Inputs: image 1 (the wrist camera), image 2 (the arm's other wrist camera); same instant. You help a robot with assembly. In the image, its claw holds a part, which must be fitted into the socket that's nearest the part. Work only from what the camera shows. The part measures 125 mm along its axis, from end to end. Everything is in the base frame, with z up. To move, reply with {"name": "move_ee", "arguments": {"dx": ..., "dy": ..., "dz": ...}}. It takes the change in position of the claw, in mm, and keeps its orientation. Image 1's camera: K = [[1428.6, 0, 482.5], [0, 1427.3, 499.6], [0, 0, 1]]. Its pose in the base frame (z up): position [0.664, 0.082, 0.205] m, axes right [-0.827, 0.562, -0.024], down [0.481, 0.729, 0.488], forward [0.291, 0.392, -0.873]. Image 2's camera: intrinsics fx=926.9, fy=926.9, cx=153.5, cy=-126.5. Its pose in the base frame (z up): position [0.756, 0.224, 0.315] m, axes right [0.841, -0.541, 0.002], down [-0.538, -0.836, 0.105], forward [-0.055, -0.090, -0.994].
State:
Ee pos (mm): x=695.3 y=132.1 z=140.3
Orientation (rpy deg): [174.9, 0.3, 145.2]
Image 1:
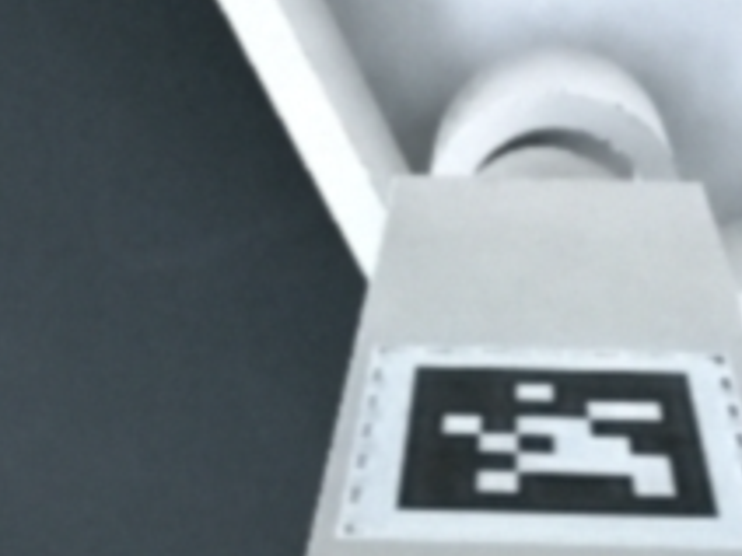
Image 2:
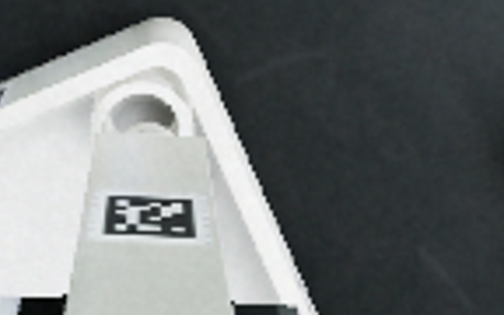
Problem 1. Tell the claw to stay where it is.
{"name": "move_ee", "arguments": {"dx": 0.0, "dy": 0.0, "dz": 0.0}}

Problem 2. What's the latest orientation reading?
[174.9, 0.3, 145.2]

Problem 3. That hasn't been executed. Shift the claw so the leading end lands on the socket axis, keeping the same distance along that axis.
{"name": "move_ee", "arguments": {"dx": 0.1, "dy": 3.8, "dz": 0.0}}
